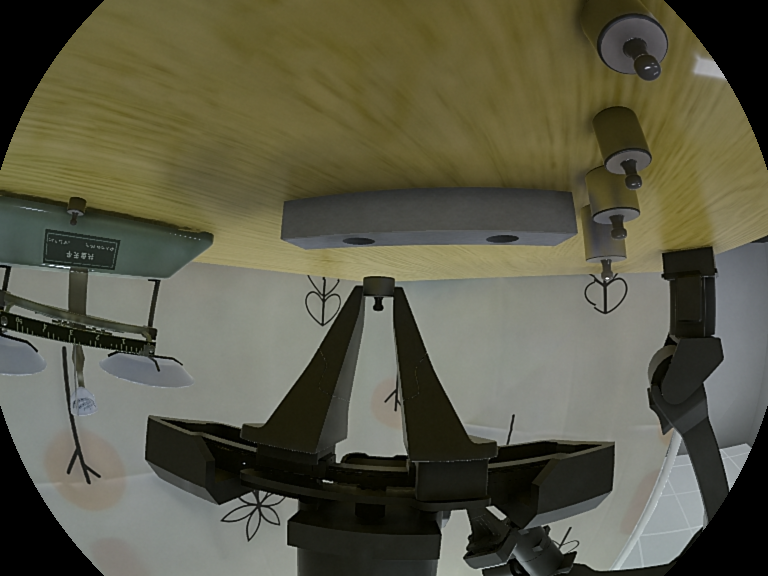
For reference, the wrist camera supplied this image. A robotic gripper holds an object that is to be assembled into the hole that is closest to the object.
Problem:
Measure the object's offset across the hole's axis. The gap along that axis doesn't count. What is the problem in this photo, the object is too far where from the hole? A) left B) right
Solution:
B
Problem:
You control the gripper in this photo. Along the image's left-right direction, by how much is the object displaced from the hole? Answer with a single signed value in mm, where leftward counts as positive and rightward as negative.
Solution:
-9.7 mm
